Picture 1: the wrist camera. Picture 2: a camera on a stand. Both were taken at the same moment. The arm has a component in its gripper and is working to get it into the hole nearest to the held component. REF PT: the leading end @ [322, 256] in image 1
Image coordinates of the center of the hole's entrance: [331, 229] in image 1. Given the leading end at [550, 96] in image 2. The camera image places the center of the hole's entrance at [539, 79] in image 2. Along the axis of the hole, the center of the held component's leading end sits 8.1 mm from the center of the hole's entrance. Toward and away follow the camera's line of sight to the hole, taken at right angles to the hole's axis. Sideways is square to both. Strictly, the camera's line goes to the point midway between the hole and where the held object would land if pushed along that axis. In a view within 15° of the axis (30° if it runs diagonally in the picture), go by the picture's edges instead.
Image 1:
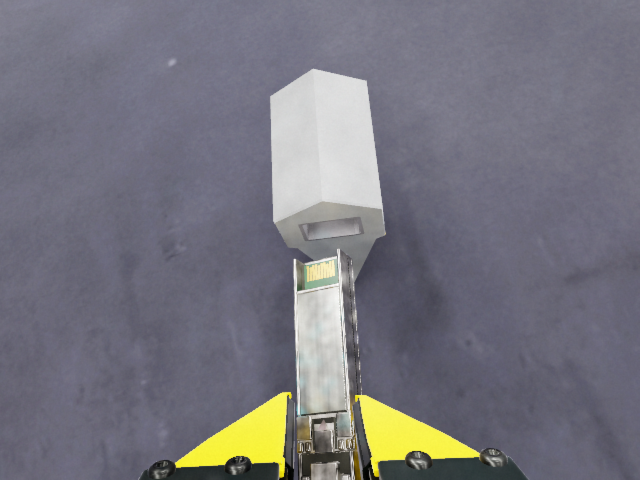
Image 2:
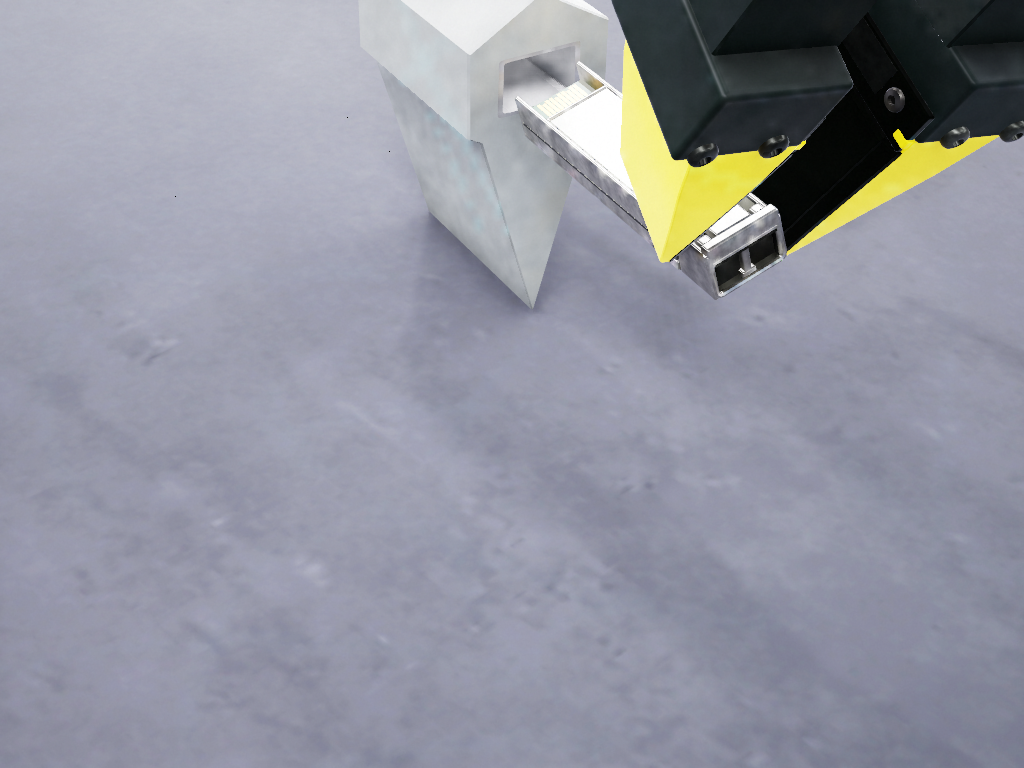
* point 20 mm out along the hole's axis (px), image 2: [602, 128]
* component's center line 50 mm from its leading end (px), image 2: [721, 237]

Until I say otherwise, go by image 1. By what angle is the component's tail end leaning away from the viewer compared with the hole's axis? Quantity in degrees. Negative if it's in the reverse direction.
0.3

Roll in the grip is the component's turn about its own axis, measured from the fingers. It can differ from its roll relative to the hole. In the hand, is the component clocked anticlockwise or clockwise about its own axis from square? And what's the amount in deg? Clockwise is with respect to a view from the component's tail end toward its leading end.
anticlockwise, 26.9°
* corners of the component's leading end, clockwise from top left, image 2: [510, 96], [578, 57], [588, 97], [522, 135]
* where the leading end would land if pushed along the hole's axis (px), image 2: [525, 77]
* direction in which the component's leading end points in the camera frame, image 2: [-0.50, -0.54, 0.68]

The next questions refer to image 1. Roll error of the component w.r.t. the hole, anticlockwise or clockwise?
anticlockwise

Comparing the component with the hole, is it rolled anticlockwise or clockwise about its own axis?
anticlockwise
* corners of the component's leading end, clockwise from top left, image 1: [292, 256], [339, 245], [352, 256], [306, 266]

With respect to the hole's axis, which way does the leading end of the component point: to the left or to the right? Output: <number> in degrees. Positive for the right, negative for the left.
0.9

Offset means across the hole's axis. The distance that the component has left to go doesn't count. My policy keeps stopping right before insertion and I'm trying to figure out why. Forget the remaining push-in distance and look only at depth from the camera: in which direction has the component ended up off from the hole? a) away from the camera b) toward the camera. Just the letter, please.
b

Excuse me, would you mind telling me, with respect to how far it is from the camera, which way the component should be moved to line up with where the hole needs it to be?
Farther from the camera
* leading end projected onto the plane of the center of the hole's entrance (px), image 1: [320, 229]
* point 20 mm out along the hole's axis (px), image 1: [337, 299]
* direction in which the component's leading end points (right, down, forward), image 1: [-0.04, -0.91, 0.42]
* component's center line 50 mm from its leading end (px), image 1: [333, 463]

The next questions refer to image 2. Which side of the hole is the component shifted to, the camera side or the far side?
The camera side, 2.9 mm.

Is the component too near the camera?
Yes

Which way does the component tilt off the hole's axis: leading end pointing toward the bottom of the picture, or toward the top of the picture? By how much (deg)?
up, 0.8°

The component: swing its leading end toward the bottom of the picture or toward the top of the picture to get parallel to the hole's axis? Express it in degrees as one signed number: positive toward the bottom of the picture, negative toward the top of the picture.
0.8
